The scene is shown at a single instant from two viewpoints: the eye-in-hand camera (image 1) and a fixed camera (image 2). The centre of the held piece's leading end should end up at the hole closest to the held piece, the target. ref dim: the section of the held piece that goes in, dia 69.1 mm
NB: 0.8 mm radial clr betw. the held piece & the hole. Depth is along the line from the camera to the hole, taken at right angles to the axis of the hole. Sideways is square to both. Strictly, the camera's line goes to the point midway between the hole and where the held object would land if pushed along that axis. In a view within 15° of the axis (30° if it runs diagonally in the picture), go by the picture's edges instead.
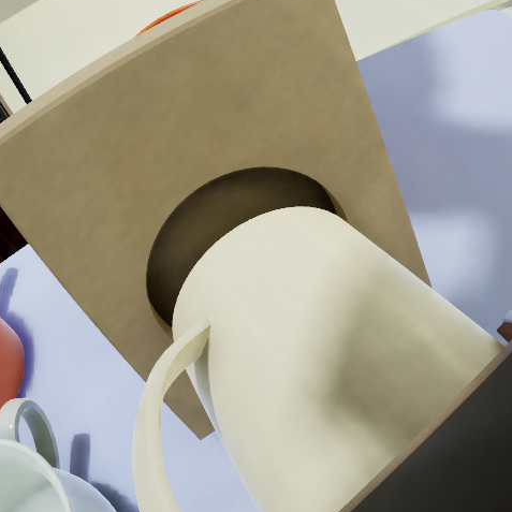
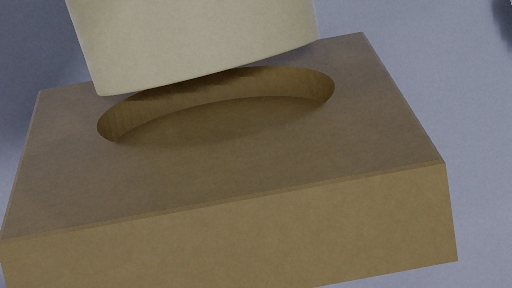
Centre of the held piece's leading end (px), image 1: (271, 300)
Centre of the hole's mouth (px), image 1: (254, 271)
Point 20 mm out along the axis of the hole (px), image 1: (274, 302)
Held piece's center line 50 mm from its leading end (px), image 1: (361, 409)
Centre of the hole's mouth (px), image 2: (215, 103)
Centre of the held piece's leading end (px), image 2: (209, 65)
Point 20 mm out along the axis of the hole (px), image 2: (203, 38)
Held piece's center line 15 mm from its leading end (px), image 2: (196, 16)
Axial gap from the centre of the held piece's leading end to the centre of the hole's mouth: 10.0 mm
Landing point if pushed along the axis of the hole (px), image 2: (214, 97)
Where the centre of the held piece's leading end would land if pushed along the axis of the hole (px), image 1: (261, 285)

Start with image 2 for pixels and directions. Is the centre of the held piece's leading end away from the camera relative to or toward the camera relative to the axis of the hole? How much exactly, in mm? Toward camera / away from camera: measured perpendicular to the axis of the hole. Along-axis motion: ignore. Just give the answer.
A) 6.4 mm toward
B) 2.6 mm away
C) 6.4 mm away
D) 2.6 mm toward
C

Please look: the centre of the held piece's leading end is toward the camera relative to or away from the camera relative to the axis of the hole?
Away

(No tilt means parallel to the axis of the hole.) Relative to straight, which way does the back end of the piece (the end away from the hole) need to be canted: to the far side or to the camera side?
Camera side

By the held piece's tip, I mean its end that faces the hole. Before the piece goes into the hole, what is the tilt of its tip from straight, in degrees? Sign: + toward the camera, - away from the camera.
+11.4°
